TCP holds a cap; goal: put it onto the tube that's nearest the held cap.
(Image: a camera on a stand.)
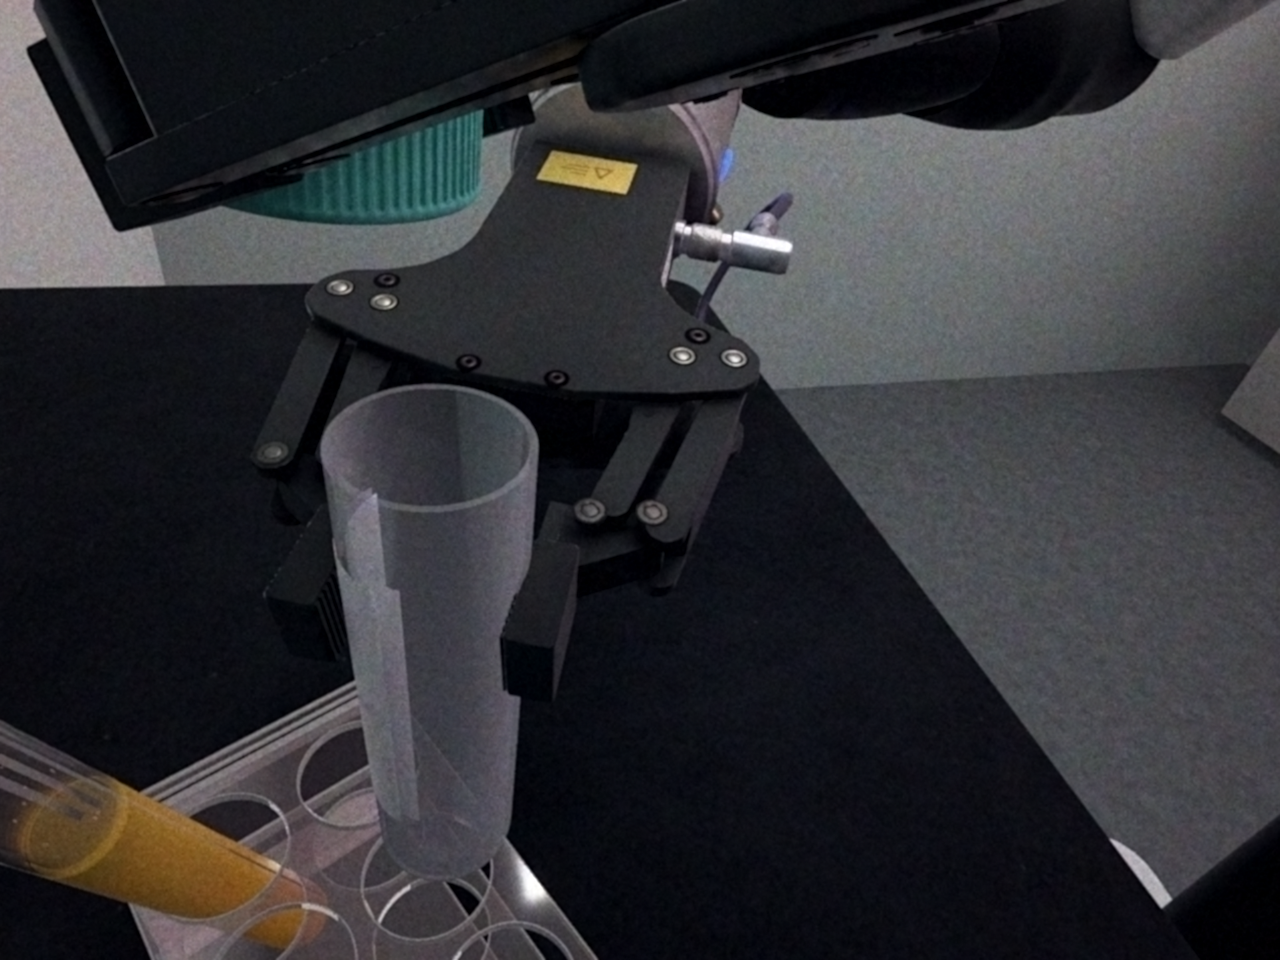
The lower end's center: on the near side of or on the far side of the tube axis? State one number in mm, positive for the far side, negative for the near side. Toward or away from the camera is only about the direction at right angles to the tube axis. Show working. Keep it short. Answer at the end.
Lower end at (329, 173), tube at (432, 441)
Gap along the axis ≈ 31.4 mm
Pushed straight on, it lands at (354, 401)
Its miss has a component of 43.3 px to the far side
Scale that way ≈ 4.23 px/mm
Offset = 43.3 / 4.23 = 10.2 mm
=> 10.2

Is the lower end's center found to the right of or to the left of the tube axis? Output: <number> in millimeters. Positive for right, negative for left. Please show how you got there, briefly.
Lower end at (329, 173), tube at (432, 441)
Gap along the axis ≈ 31.4 mm
Pushed straight on, it lands at (354, 401)
Its miss has a component of 75.5 px left
Scale that way ≈ 7.66 px/mm
Offset = 75.5 / 7.66 = 9.9 mm
=> -9.9

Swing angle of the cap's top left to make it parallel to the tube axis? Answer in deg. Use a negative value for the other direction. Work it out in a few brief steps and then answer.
Lower end at (329, 173)
10 mm back along its center line: (324, 79)
If it were straight, that would be at (319, 79)
The difference has a component of 5.3 px right
At about 9.96 px/mm, that's 5.3 / 9.96 = 0.5 mm
Its top leans asin(0.5 / 10) = 3° that way, so its lower end points left
=> 3

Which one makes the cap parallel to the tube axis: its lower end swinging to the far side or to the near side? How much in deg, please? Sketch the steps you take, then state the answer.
If it were straight, the cap would be seen about 71° from end-on
It's seen about 74° from end-on
Its top leans 74 - 71 = 3° to the far side, so its lower end points to the near side
=> Far side, 3°

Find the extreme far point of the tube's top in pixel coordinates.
(425, 383)

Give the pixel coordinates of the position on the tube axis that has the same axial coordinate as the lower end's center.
(424, 210)

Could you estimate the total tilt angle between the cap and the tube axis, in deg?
4°
